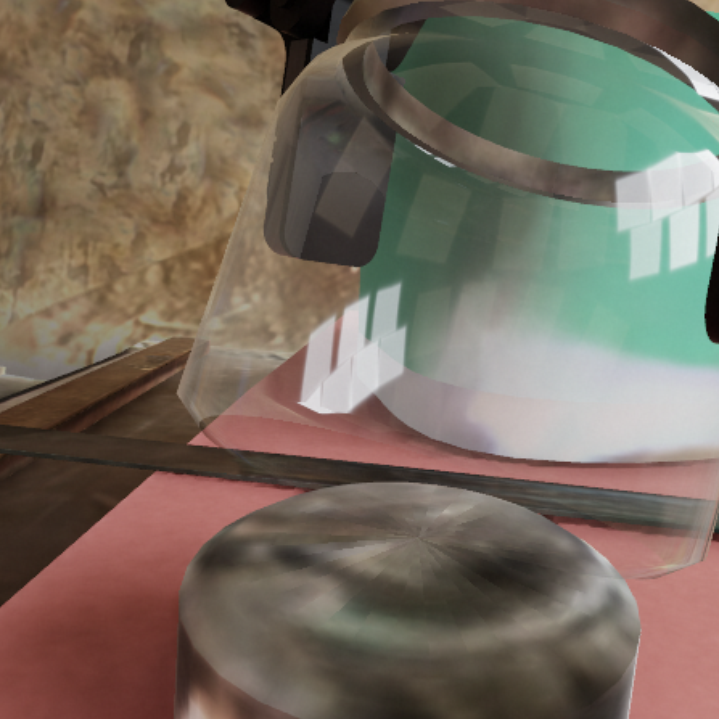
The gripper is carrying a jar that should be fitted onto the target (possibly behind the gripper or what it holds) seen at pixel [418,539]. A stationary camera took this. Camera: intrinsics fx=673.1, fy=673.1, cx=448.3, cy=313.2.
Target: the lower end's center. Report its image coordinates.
[432, 483]
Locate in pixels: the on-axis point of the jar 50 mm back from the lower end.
[528, 168]
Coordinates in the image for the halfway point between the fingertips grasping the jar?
[483, 301]
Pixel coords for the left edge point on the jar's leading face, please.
[202, 412]
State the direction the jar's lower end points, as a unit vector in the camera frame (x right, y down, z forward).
[-0.29, 0.95, -0.10]
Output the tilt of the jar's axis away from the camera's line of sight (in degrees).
82°
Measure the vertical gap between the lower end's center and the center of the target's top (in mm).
11.9 mm
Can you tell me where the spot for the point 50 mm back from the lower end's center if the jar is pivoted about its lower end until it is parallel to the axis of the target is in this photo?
[466, 137]
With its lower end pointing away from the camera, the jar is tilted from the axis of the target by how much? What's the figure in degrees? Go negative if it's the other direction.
-13
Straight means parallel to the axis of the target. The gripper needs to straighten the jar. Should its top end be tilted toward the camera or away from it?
toward
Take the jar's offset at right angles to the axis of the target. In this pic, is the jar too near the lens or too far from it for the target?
Too near
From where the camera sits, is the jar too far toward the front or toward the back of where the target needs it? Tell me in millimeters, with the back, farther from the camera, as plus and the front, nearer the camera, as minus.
-6.3 mm
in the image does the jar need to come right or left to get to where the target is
left
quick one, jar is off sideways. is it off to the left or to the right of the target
to the right
